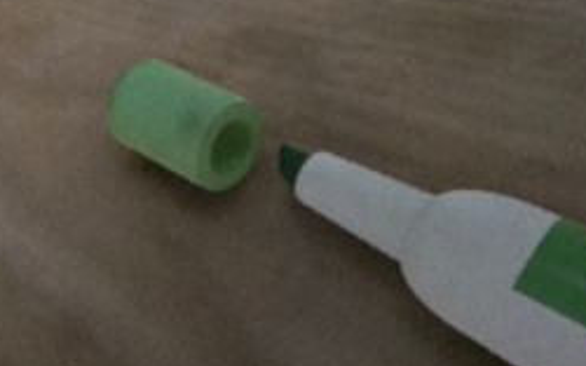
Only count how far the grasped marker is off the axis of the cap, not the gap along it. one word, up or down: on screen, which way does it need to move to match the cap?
down
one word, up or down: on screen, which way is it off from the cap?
up
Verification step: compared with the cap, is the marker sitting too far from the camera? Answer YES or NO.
YES
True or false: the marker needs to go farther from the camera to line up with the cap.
False
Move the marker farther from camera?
No
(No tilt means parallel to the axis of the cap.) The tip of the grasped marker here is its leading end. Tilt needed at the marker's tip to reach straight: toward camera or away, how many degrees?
Toward, 2°
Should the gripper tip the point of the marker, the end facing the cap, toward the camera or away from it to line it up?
Toward the camera
